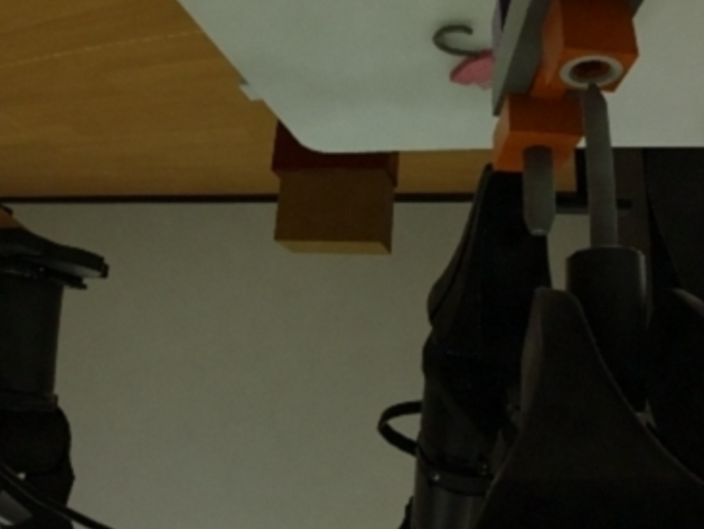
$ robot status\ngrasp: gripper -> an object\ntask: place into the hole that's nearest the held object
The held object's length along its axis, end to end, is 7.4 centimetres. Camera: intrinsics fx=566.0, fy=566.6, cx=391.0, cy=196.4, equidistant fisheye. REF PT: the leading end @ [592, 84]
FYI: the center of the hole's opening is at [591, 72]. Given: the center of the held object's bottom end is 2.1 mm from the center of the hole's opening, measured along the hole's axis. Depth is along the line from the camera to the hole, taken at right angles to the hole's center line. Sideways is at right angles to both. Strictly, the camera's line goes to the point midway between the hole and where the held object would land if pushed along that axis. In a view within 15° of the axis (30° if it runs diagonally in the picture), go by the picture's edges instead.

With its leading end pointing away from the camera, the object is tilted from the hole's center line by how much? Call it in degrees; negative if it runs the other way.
-1
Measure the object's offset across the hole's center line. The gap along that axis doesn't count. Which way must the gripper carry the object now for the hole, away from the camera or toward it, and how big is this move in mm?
Toward the camera, 2 mm.
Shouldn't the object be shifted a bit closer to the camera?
Yes
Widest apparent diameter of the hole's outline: 43 px
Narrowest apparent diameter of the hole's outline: 21 px
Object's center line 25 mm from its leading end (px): [601, 185]
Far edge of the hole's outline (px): [592, 82]
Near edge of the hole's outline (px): [590, 61]
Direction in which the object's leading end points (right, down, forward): [0.05, -0.96, 0.29]
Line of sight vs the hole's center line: 60°
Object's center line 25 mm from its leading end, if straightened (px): [601, 185]
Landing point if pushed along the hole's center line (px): [591, 76]
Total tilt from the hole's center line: 1°
